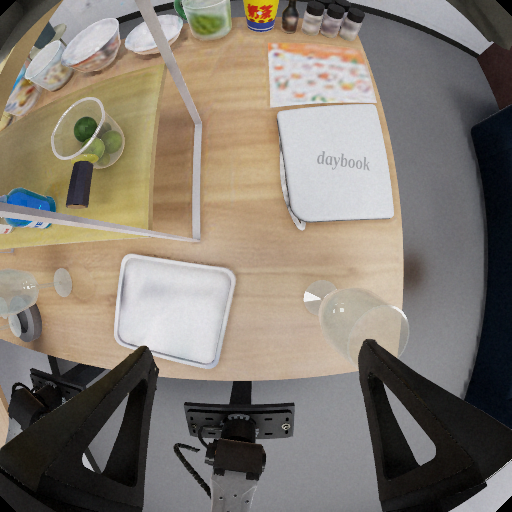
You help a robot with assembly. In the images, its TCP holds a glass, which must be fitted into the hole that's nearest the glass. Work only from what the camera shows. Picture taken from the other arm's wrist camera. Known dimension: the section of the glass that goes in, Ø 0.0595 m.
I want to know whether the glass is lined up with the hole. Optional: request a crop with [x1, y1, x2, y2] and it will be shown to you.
[0, 280, 100, 380]
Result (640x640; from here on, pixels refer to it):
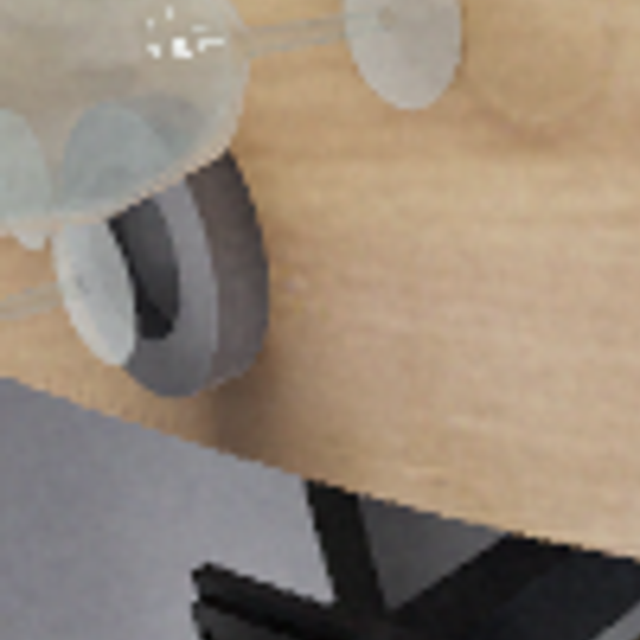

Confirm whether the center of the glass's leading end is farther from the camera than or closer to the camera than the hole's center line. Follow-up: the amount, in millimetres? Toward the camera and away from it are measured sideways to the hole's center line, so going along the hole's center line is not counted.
Hard to tell from this view: probably between 6.0 mm closer and 16.0 mm farther. A closer look or another angle would help.

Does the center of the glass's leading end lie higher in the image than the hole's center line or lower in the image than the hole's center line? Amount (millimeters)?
Hard to tell from this view: somewhere between 3.0 mm lower and 13.0 mm lower. A closer look or another angle would help.

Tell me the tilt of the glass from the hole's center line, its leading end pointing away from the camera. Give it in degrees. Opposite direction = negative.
-1.3
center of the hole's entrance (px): [132, 253]
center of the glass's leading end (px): [93, 282]
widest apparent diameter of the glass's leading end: 172 px
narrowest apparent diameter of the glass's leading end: 69 px
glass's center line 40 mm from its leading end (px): [10, 307]
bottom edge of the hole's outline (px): [159, 340]
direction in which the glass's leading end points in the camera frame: [0.02, -0.02, 1.00]
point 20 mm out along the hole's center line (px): [93, 265]
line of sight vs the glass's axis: 61.1 deg

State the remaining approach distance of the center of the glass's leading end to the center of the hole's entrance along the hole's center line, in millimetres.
Can't tell exactly from this far: roughly 0 to 45 mm. A closer look would help.
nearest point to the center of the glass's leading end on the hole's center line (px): [85, 267]
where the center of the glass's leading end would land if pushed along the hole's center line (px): [140, 268]
